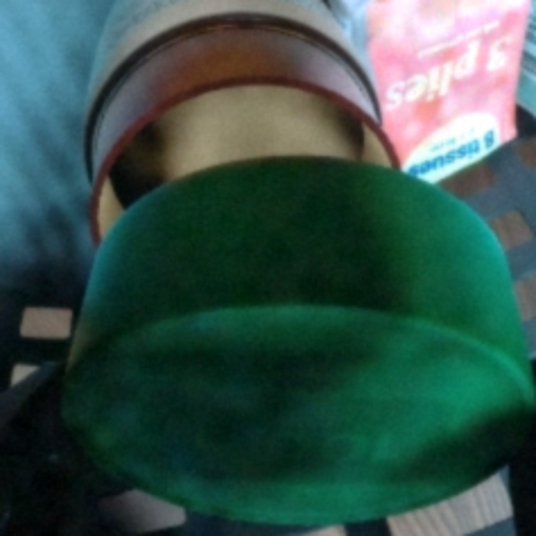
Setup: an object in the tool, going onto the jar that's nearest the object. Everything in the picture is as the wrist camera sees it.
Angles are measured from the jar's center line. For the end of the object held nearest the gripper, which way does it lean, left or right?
left

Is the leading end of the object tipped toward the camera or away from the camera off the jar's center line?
Toward

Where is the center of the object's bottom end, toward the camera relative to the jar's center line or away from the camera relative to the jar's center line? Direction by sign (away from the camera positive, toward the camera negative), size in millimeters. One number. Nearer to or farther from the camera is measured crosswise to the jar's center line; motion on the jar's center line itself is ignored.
3

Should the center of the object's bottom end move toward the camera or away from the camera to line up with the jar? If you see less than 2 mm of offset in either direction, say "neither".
Toward

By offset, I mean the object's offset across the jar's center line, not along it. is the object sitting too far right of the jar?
yes

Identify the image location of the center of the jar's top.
[250, 222]

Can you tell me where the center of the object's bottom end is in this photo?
[300, 315]

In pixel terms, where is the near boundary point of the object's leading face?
[259, 155]

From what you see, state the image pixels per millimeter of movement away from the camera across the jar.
4.3

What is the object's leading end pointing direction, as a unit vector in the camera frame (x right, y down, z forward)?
[0.01, -0.60, 0.80]

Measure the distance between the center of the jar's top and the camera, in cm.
12.5 cm

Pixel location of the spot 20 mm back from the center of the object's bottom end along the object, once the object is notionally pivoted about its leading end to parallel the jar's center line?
[327, 413]

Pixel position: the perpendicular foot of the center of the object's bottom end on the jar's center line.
[269, 308]

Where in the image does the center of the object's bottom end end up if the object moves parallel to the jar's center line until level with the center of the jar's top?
[277, 230]
